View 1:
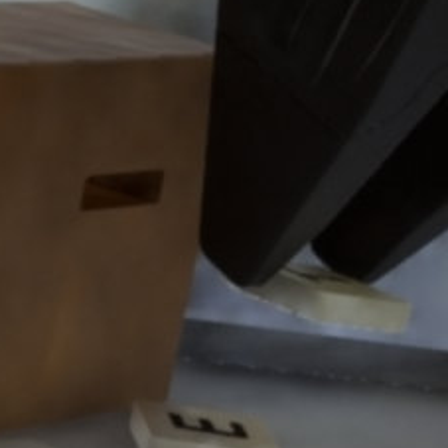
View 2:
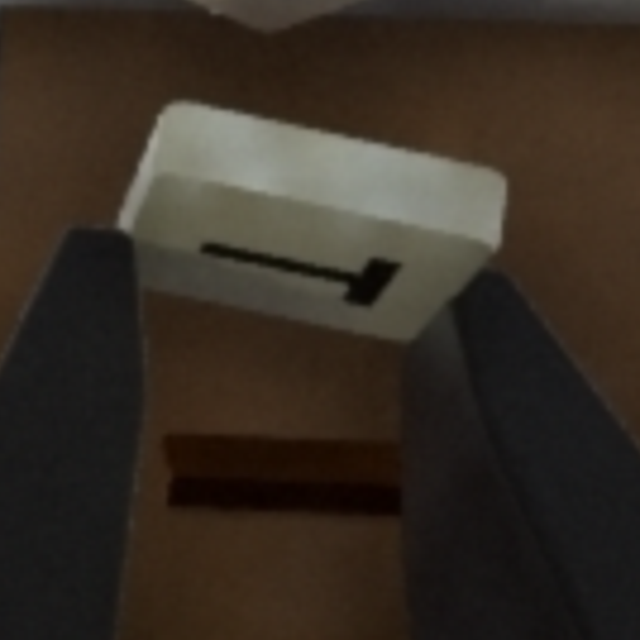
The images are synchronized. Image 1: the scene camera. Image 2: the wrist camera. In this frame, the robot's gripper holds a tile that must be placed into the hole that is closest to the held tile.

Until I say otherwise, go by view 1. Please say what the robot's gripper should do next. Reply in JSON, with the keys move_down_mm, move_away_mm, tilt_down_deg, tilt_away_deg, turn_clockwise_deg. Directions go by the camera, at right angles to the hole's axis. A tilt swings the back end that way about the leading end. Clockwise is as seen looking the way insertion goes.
{"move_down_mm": -4.6, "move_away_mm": -3.5, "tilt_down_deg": -2, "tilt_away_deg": 12, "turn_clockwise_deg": -6}

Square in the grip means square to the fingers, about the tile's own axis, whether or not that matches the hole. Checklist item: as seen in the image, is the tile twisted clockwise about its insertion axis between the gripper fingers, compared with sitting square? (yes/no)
Yes

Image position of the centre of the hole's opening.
(122, 190)

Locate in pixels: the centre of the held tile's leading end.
(267, 273)

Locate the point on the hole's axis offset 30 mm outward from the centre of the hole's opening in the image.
(297, 248)

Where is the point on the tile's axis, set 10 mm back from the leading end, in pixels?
(318, 294)

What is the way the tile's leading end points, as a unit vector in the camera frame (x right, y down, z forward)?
[-0.61, -0.27, 0.74]

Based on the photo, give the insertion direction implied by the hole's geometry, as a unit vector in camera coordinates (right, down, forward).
[-0.75, -0.28, 0.60]

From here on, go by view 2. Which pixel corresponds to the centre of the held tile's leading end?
(268, 281)

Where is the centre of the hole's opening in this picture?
(303, 475)

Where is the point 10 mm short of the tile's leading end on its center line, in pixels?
(301, 226)

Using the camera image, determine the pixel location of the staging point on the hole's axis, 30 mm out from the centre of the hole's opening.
(302, 339)

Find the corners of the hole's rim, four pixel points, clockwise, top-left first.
(160, 432), (450, 443), (448, 518), (156, 506)

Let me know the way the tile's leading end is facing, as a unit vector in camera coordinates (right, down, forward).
[-0.16, 0.29, 0.94]

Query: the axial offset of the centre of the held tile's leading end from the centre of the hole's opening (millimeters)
24.8 mm

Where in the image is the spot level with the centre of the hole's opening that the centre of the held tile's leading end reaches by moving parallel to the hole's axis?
(273, 400)

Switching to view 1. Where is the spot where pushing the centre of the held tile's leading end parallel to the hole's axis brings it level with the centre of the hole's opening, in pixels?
(124, 224)

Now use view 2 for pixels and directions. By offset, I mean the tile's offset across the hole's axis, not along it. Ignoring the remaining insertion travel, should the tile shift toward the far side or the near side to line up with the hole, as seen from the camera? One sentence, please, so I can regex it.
It should shift toward the near side.

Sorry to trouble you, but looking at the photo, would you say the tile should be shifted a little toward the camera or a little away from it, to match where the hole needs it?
toward

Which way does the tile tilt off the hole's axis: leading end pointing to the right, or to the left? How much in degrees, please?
Left, 11.7°
